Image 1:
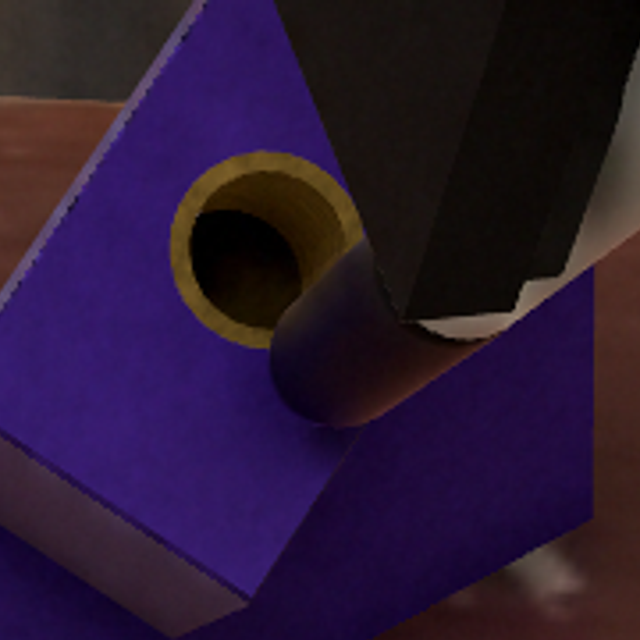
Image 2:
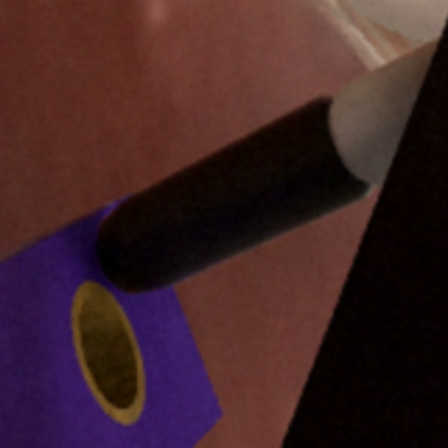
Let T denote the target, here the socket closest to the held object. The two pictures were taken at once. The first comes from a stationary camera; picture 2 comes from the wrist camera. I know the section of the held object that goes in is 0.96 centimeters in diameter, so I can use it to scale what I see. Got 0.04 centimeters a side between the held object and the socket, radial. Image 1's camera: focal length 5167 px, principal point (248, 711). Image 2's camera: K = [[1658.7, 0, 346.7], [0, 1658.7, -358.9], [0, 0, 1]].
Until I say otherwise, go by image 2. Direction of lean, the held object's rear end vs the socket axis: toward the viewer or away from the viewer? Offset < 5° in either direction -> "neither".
toward

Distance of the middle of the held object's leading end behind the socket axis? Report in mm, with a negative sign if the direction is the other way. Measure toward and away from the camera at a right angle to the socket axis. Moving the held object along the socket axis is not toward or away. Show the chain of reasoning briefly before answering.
Image 2: leading end at (115, 258), socket at (109, 351)
Image 1: leading end at (319, 372), socket at (267, 250)
Let g be the gap along the axis, d the offset away from image 2's camera, and s the offset downward in image 2
s ≈ -7.5 mm
In image 2 it looks 3.3 mm out along the axis: 0.91 g + 0.42 d + 0.01 s = 3.3
In image 1 it looks -2.6 mm out along the axis: 0.21 g - 0.96 d - 0.19 s = -2.6
Solving: g = 1.6 mm, d = 4.5 mm
So: 4.5

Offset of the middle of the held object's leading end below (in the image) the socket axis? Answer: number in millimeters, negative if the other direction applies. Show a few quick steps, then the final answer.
Leading end at (115, 258), socket at (109, 351)
Gap along the axis ≈ 1.6 mm
Pushed straight in, it lands at (100, 264)
Its miss has a component of 83.1 px toward the top of the picture
Scale that way ≈ 11.07 px/mm
Offset = 83.1 / 11.07 = 7.5 mm
So: -7.5
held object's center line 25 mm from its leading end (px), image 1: (439, 277)
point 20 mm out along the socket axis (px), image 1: (319, 205)
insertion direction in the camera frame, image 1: [-0.16, 0.05, 0.99]
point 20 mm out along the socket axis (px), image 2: (298, 268)
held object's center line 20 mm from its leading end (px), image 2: (281, 176)
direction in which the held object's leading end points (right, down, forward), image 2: [-0.82, 0.49, 0.30]
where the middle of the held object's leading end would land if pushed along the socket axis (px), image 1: (315, 375)

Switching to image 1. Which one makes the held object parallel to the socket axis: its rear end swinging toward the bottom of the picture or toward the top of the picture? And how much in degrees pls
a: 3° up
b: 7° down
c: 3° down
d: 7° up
b

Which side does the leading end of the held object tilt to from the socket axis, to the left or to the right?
left

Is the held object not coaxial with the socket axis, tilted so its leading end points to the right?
no
